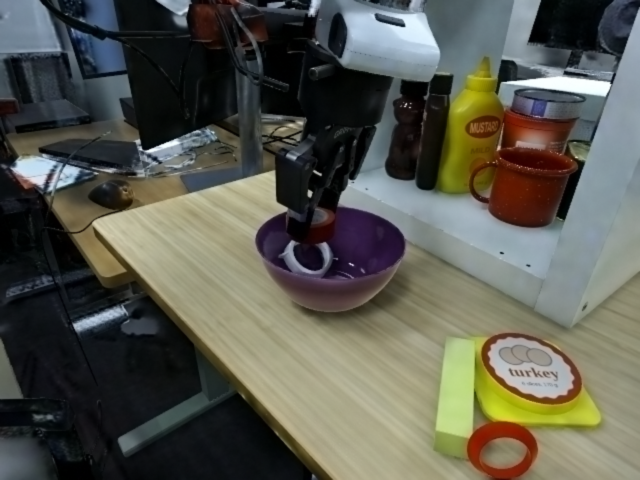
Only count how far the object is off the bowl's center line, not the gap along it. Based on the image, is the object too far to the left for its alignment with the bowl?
Yes
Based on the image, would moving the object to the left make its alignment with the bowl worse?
Yes
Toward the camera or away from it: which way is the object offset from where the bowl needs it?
Away
